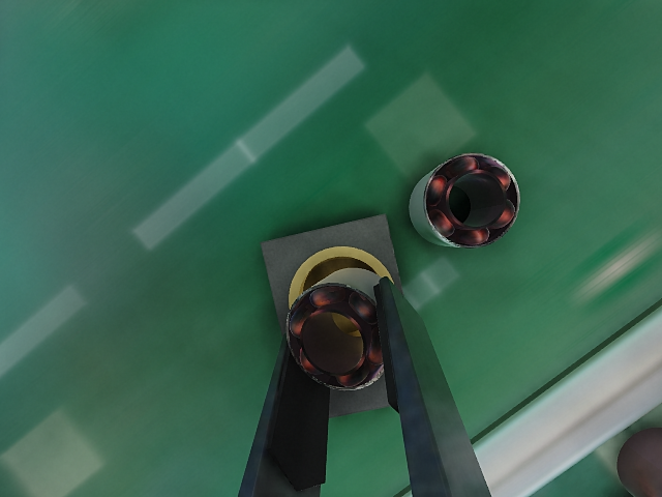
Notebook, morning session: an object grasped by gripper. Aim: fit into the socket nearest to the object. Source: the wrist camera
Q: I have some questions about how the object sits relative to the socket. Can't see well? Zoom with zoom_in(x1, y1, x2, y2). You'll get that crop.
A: zoom_in(270, 200, 500, 430)
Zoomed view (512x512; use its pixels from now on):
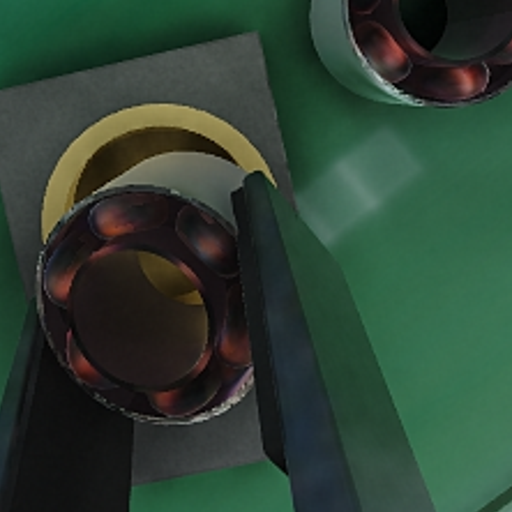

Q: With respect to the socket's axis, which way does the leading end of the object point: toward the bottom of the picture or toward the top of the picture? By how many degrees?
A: 5° up

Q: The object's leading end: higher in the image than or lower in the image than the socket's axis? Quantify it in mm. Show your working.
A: Leading end at (190, 249), socket at (161, 223)
Gap along the axis ≈ 7.1 mm
Pushed straight in, it lands at (189, 241)
Its miss has a component of 17.5 px toward the bottom of the picture
Scale that way ≈ 4.2 px/mm
Offset = 17.5 / 4.2 = 4.2 mm
Final answer: 4.2 mm lower

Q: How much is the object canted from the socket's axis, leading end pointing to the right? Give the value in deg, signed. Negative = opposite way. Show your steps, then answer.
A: Leading end at (190, 249)
30 mm back along its center line: (150, 302)
If it were straight, that would be at (197, 291)
The difference has a component of 46.6 px to the left
At about 5.5 px/mm, that's 46.6 / 5.5 = 8.5 mm
Its rear end leans asin(8.5 / 30) = 16° that way, so its leading end points to the right
Final answer: +16
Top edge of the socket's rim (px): (161, 125)
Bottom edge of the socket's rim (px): (161, 320)
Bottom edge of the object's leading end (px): (192, 344)
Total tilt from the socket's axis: 17°
